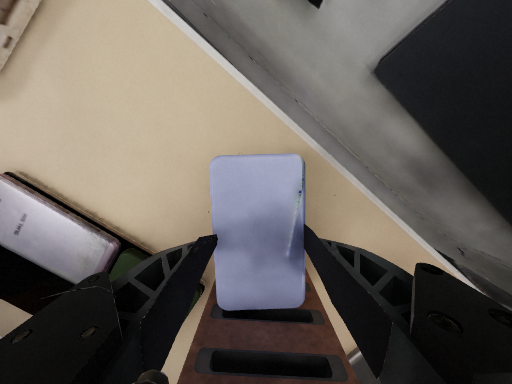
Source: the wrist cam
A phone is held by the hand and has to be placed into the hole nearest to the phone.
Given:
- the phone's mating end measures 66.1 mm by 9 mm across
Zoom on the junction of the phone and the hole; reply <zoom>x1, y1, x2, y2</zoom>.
<zoom>130, 94, 420, 384</zoom>
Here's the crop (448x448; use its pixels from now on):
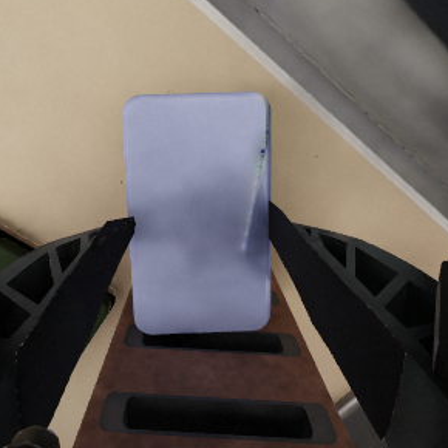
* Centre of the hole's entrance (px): (212,339)
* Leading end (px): (202,328)
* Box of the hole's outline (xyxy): [141, 327, 282, 353]
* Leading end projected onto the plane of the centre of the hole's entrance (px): (202,332)

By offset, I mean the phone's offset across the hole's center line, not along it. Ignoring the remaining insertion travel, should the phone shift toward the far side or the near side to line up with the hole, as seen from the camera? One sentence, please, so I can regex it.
It should shift toward the near side.

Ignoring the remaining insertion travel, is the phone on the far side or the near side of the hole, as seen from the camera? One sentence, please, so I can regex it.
It is on the far side.

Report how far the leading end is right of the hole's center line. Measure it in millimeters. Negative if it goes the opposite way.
-5.1

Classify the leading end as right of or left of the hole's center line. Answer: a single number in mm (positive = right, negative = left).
-5.1

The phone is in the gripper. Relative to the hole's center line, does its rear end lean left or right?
Left

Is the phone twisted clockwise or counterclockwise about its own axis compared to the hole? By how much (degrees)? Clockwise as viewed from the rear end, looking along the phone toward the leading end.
Counterclockwise, 1°

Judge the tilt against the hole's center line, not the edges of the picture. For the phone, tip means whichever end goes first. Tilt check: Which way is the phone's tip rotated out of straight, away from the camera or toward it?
The tip is rotated 2° toward the camera.

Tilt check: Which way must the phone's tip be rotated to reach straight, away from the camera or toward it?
The tip must be rotated 2° away from the camera.
